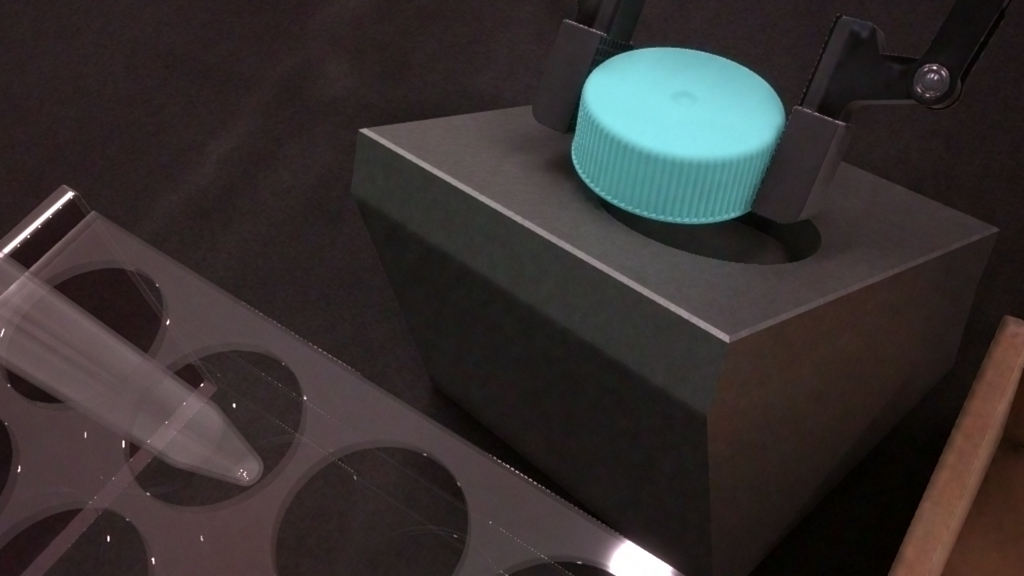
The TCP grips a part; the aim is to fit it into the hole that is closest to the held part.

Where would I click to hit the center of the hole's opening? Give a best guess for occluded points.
(707, 211)

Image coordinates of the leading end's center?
(672, 160)

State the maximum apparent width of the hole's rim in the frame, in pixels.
233

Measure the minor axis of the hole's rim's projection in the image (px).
82

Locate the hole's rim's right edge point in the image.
(821, 240)

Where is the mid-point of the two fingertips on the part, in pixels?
(677, 151)

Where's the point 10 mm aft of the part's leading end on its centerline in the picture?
(682, 112)

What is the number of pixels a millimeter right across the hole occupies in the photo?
5.8

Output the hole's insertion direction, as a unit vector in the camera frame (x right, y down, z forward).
[-0.17, 0.88, 0.45]

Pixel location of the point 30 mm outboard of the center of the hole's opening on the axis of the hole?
(753, 43)

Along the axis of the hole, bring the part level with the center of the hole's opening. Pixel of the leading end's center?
(662, 197)

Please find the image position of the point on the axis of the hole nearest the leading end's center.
(717, 174)

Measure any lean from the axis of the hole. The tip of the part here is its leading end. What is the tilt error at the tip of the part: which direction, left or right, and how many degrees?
Right, 2°

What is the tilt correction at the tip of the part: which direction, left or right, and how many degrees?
Left, 2°

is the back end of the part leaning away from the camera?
no

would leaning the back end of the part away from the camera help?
yes

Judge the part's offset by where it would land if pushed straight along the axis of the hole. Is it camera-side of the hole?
No.

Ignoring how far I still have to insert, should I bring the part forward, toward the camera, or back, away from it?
I should bring it forward.
